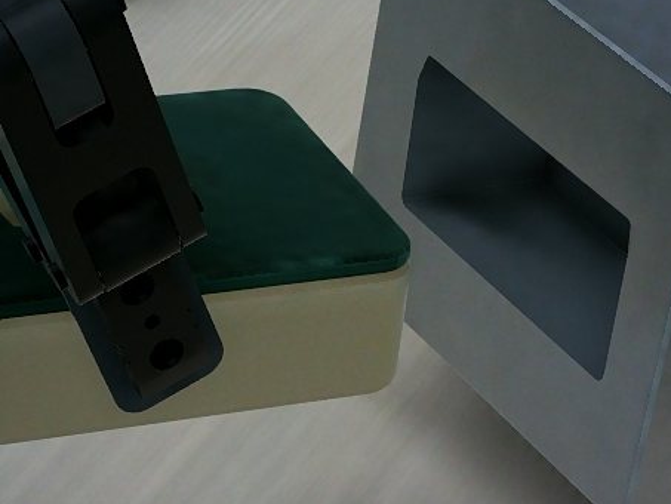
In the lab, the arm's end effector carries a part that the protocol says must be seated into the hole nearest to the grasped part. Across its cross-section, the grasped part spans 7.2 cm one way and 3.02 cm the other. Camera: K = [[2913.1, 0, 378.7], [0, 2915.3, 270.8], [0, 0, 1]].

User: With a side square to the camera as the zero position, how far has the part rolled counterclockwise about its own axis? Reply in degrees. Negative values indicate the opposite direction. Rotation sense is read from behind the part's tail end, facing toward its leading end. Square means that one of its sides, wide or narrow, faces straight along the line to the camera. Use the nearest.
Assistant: -33

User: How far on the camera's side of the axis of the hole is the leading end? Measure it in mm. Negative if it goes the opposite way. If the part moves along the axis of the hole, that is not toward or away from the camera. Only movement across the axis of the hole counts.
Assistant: -13

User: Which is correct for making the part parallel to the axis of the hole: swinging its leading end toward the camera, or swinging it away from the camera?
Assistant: Away

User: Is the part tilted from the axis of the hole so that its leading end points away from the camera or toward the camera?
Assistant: Toward

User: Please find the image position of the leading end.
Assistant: [340, 229]

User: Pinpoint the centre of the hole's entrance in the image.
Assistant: [509, 211]

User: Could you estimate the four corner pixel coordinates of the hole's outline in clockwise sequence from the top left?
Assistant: [423, 50], [635, 225], [601, 384], [397, 200]

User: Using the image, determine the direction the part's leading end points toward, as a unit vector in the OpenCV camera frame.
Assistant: [0.88, -0.11, 0.46]

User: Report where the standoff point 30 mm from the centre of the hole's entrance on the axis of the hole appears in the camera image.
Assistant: [381, 231]

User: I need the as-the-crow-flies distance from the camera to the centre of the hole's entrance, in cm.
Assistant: 57.9 cm
